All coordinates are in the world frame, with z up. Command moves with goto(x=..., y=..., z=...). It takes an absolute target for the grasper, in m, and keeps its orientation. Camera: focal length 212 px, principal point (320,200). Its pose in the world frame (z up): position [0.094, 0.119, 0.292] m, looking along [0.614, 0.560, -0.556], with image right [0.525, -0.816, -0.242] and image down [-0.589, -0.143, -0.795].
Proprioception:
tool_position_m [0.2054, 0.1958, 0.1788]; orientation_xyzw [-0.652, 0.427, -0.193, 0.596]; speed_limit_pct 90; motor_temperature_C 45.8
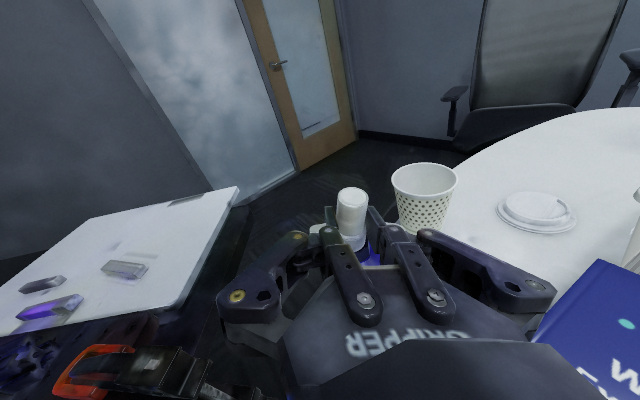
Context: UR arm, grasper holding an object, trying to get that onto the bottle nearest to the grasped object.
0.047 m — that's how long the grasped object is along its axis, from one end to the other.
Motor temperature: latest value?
45.8 C
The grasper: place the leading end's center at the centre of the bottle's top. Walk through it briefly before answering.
Now at [0.2054, 0.1958, 0.1788]
Move by [0.0023, -0.0049, -0.0060]
x: 0.2054 + 0.0023 = 0.2077
y: 0.1958 - 0.0049 = 0.1909
z: 0.1788 - 0.0060 = 0.1728
=> goto(x=0.2077, y=0.1909, z=0.1728)
